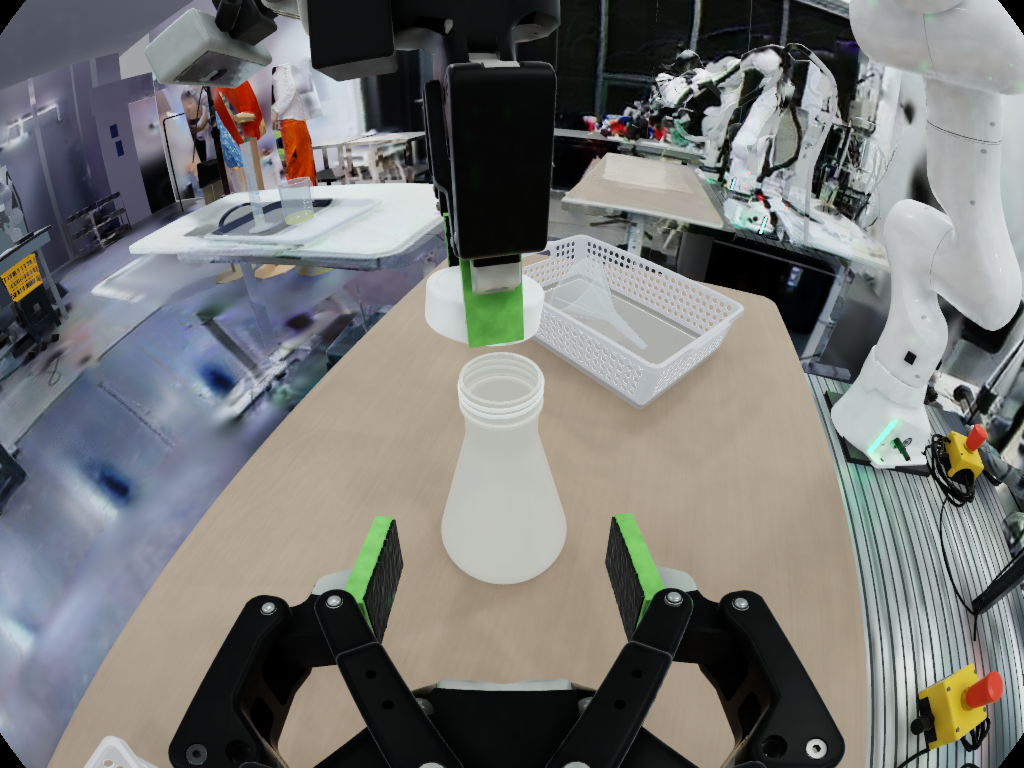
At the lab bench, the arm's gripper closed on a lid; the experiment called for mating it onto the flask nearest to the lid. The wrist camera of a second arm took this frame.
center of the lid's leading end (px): (482, 319)
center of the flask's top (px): (501, 375)
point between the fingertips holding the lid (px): (483, 315)
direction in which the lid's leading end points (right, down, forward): [-0.13, 0.82, 0.55]
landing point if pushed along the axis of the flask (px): (485, 383)

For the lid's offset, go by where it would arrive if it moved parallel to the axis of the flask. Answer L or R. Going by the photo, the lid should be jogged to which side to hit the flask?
R

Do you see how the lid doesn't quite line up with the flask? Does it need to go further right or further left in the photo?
It needs to go further right.

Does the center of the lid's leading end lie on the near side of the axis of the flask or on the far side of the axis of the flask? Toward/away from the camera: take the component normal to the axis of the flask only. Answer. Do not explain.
near side

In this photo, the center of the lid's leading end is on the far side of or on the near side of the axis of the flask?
near side

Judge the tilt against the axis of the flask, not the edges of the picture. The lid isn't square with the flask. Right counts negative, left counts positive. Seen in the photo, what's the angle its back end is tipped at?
-8°

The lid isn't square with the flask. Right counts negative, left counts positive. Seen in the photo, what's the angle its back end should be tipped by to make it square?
8°

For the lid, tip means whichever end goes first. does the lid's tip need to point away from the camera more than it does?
yes
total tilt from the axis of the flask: 9°
